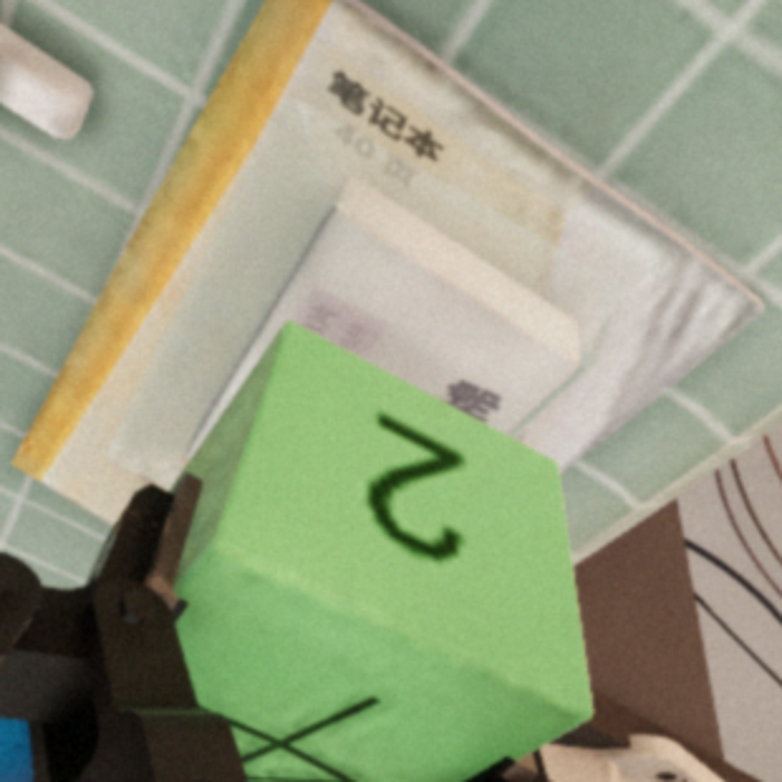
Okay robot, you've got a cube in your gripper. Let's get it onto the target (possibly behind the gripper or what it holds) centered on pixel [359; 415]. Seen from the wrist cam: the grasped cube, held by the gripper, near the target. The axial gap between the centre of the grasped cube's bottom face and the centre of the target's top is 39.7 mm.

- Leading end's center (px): (341, 489)
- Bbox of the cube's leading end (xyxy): [152, 303, 559, 625]
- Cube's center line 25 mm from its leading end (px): (327, 568)
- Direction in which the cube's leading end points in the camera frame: [0.13, -0.63, 0.77]
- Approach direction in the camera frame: [0.18, -0.68, 0.71]
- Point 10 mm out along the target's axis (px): (354, 439)
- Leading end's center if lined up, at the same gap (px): (335, 521)
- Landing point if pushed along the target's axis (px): (365, 384)
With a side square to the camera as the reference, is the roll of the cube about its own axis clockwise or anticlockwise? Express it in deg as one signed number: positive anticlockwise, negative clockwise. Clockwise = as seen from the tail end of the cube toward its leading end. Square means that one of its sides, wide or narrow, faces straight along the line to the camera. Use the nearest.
-25
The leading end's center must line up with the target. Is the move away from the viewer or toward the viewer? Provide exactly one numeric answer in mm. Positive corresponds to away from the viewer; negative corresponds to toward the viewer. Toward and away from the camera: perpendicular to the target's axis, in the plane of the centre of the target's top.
+11.8
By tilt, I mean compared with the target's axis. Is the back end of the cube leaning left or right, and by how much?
Right, 2°
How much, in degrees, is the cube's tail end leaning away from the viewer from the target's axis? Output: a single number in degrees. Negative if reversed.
-5
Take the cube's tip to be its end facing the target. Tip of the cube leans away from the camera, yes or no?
Yes
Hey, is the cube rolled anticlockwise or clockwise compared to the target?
Clockwise
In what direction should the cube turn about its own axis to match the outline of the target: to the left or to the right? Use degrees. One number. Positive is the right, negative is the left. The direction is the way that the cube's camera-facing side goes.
-3
